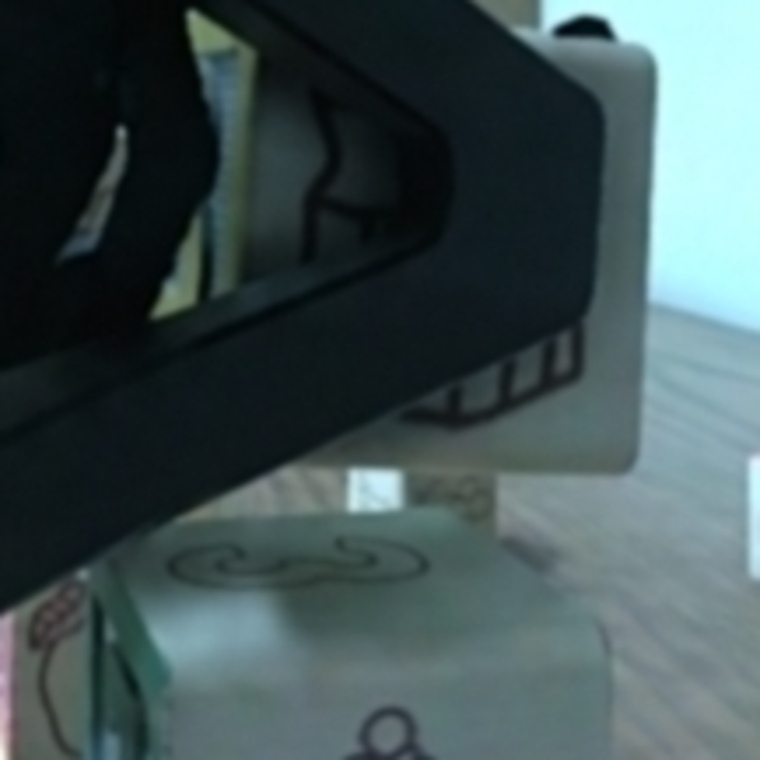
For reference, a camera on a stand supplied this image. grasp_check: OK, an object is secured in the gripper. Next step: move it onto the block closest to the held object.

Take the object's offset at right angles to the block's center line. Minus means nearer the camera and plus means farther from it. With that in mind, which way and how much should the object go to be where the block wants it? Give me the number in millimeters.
-1 mm
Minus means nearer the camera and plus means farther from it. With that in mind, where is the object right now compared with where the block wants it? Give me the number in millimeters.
+1 mm
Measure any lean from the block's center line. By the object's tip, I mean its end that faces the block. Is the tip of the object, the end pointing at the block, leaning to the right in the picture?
No
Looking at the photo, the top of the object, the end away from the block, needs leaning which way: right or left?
left
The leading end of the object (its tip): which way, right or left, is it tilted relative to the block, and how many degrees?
Left, 4°
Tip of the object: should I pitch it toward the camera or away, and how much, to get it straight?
Away, 3°
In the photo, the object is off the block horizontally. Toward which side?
The right side
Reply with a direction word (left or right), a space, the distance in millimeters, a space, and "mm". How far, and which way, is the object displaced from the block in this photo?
right 2 mm
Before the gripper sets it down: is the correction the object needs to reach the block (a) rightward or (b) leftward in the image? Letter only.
b
